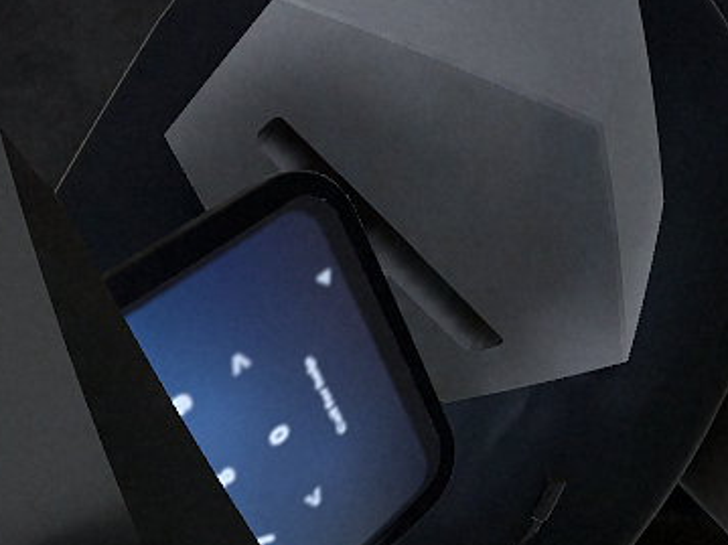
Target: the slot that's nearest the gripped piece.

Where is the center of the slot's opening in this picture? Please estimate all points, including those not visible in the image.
(382, 244)
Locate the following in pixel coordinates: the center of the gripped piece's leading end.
(394, 324)
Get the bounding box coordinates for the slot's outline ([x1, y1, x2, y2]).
[249, 113, 506, 354]
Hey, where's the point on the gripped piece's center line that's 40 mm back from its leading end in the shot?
(251, 444)
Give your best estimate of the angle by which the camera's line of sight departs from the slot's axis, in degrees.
53°
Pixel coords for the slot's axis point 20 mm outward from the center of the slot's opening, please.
(346, 300)
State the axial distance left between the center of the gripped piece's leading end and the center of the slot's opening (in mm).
29.8 mm
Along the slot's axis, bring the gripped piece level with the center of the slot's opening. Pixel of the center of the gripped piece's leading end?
(447, 229)
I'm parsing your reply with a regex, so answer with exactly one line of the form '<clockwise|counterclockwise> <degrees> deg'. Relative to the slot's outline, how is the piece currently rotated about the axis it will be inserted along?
clockwise 15 deg
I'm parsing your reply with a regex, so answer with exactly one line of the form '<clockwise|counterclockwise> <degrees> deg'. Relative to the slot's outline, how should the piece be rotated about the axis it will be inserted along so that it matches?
counterclockwise 15 deg
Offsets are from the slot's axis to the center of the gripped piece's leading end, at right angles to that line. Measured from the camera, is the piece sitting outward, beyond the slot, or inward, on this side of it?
Inward
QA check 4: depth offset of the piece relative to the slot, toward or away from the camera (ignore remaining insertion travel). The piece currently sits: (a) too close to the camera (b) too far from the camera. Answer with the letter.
a
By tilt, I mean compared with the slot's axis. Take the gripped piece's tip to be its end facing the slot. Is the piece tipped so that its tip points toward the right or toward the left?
Its tip points toward the right.
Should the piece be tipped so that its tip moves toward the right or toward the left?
Its tip should move toward the left.
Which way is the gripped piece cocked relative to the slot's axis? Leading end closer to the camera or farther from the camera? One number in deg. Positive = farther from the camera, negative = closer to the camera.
1
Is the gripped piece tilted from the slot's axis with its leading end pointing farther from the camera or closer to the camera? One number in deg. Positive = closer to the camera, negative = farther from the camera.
-1
